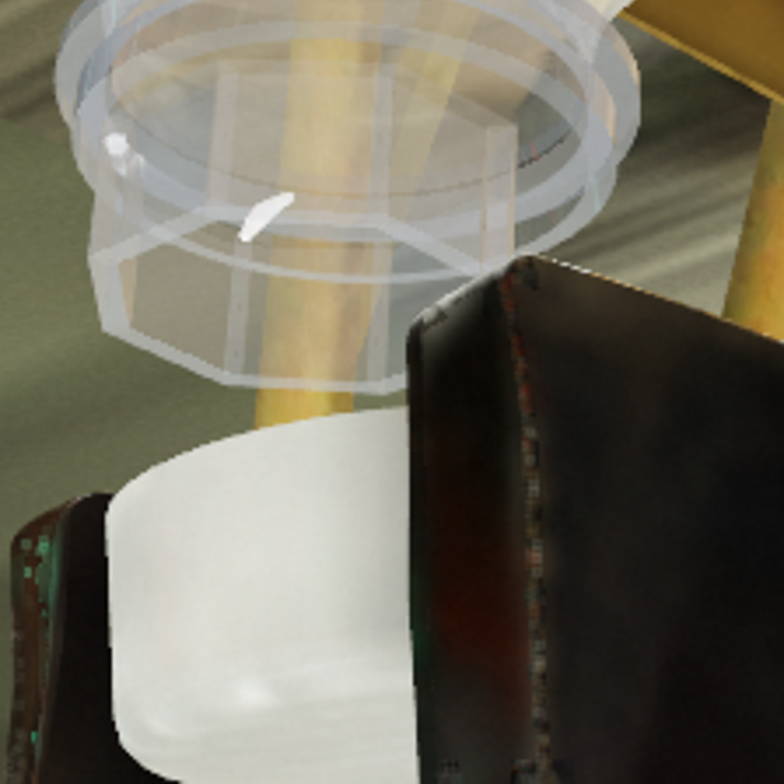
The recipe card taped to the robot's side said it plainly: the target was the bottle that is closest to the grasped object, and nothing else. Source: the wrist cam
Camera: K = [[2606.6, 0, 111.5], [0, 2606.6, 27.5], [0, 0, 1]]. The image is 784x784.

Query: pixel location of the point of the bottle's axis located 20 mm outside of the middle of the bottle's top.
(274, 709)

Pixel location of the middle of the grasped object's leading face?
(383, 498)

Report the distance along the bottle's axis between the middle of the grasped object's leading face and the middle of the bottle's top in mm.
8.9 mm

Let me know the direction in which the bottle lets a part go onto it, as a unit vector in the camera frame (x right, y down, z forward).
[0.10, -0.85, 0.52]

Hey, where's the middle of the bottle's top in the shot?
(301, 306)

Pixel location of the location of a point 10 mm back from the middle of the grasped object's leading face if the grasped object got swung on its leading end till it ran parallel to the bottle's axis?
(373, 705)

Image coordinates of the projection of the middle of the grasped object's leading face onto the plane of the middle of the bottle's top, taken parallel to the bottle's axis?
(391, 327)

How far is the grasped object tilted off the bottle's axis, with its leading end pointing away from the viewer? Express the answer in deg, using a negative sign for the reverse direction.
-4

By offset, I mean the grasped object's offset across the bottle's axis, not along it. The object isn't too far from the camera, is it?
Yes, it is.

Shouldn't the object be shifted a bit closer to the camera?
Yes

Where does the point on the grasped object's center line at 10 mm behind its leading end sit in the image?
(411, 709)

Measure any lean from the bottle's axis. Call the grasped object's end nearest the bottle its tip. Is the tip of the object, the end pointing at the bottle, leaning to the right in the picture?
No

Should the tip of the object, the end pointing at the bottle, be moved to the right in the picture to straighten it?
Yes

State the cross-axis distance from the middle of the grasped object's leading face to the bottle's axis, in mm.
4.7

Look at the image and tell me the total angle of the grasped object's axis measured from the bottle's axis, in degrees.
11
